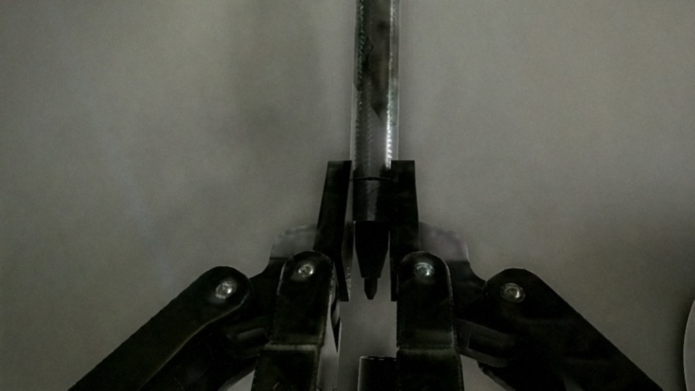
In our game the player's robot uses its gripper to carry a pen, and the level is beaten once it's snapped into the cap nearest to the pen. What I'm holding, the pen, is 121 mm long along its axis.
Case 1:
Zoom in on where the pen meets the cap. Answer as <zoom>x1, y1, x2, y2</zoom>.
<zoom>290, 171, 510, 391</zoom>
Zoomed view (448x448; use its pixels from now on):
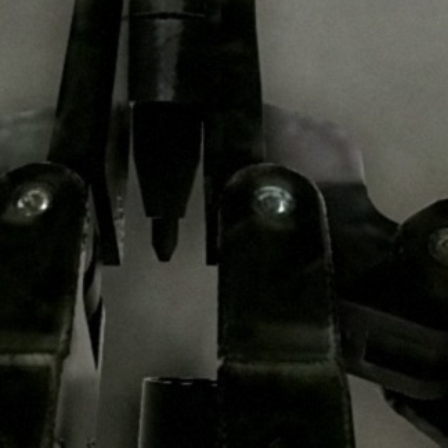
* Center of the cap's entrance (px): [197, 381]
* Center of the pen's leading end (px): [164, 263]
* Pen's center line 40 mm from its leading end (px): [170, 3]
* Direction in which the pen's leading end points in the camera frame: [-0.03, 0.99, -0.15]
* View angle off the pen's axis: 86 degrees
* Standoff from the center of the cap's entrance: 17 mm
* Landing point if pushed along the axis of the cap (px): [161, 379]
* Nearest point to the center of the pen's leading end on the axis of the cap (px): [199, 264]
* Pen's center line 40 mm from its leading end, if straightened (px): [171, 12]
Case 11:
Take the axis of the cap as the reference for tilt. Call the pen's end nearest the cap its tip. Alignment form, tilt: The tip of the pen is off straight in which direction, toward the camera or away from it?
The tip is off straight by 8° away from the camera.
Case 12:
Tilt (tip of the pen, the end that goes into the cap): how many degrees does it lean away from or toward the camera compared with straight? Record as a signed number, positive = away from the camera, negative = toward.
8°
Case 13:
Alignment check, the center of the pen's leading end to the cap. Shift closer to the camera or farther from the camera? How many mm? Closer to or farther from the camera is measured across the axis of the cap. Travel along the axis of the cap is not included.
Can't tell exactly from this view: probably between 10 mm closer and 5 mm farther. A closer look or another angle would help.
